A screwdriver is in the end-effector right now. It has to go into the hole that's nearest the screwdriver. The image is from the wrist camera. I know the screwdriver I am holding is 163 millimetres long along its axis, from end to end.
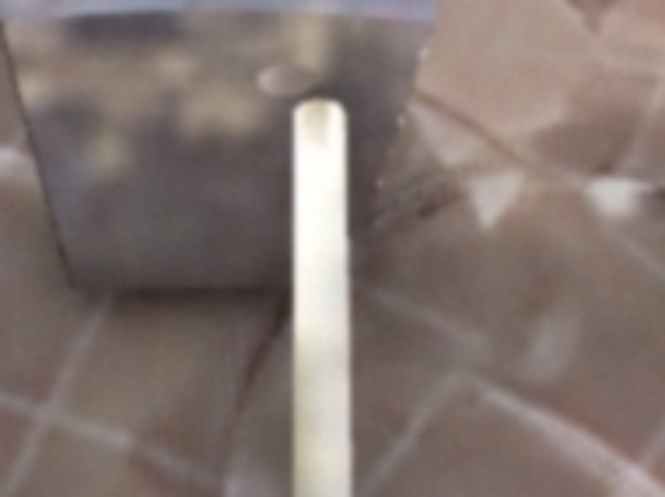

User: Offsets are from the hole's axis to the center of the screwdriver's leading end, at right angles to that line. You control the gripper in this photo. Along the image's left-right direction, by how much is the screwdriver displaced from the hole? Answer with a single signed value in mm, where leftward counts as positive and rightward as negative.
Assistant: -4 mm
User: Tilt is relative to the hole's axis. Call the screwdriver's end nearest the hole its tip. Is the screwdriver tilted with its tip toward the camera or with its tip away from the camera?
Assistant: It's tilted 2° with its tip away from the camera.
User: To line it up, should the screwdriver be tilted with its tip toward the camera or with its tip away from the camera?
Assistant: Tilt it 2° with its tip toward the camera.
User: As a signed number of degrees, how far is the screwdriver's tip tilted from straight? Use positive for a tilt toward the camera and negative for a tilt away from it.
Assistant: -2°
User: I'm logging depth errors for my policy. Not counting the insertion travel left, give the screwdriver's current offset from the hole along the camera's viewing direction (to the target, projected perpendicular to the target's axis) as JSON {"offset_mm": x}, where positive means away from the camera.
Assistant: {"offset_mm": 4}
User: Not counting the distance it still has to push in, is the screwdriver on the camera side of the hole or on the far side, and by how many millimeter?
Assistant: On the far side, 4 mm.
